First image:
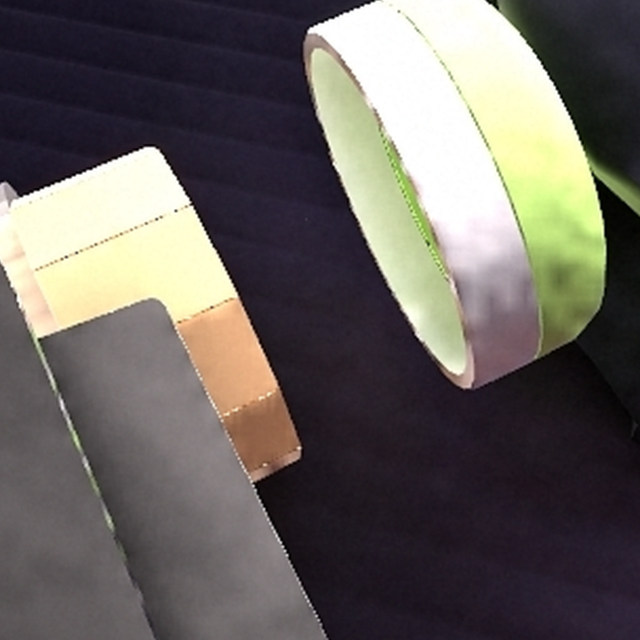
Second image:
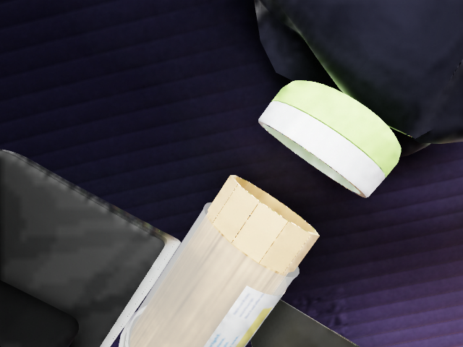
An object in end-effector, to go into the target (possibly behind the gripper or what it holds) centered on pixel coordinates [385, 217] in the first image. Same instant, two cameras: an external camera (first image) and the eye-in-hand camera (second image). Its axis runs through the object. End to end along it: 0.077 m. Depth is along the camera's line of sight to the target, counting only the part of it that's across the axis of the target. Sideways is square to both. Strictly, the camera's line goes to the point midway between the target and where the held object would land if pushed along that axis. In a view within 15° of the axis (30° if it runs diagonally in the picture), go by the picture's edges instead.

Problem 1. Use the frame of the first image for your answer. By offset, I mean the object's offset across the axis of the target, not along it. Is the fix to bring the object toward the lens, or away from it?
Toward the lens, 1 mm.

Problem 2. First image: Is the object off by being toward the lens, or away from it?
Away from the lens, 1 mm.

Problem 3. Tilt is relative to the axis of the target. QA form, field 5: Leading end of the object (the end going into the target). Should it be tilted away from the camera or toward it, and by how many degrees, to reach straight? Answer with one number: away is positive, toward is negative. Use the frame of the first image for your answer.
-5°

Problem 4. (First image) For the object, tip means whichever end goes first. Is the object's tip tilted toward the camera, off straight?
No.

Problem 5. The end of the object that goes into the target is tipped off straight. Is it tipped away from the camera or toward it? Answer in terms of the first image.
away

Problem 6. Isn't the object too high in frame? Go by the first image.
No

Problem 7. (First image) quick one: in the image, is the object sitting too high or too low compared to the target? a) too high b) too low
b
